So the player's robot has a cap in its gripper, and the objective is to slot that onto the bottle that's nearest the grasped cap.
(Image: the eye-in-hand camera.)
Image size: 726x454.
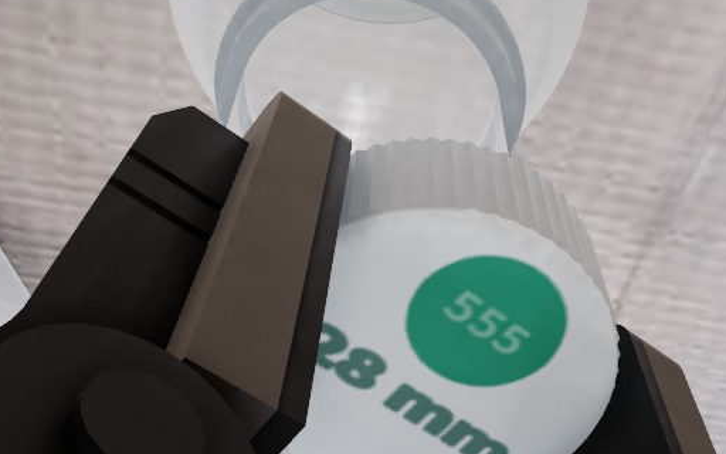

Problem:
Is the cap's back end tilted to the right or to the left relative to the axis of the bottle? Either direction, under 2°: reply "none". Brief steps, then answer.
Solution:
Leading end at (427, 289)
10 mm back along its center line: (427, 356)
If it were straight, that would be at (427, 367)
The difference has a component of 0.5 px to the left
At about 12.05 px/mm, that's 0.5 / 12.05 = 0.0 mm
Its back end leans asin(0.0 / 10) = 0° that way
=> none
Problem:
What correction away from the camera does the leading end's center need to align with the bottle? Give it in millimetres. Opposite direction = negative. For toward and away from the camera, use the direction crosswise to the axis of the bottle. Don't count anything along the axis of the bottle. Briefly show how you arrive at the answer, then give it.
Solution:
Leading end at (427, 289), bottle at (364, 184)
Gap along the axis ≈ 3.8 mm
Pushed straight on, it lands at (427, 263)
Its miss has a component of 75.6 px further from the camera
Scale that way ≈ 8.73 px/mm
Offset = 75.6 / 8.73 = 8.7 mm
=> -8.7
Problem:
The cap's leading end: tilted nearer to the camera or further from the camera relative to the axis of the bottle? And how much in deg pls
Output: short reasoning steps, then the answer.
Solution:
If it were straight, the cap would be seen about 40° from end-on
It's seen about 34° from end-on
Its back end leans 40 - 34 = 6° nearer to the camera, so its leading end points further from the camera
=> Further, 6°
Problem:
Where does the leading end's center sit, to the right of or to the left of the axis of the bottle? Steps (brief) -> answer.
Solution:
Leading end at (427, 289), bottle at (364, 184)
Gap along the axis ≈ 3.8 mm
Pushed straight on, it lands at (427, 263)
Its miss has a component of 66.9 px to the right
Scale that way ≈ 10.86 px/mm
Offset = 66.9 / 10.86 = 6.2 mm
=> Right
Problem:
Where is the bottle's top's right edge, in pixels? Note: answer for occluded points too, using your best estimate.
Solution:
(511, 192)
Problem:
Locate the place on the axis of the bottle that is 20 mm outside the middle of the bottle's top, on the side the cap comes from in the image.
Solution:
(348, 339)
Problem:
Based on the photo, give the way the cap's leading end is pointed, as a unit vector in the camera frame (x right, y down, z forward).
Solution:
[0.01, -0.51, 0.86]
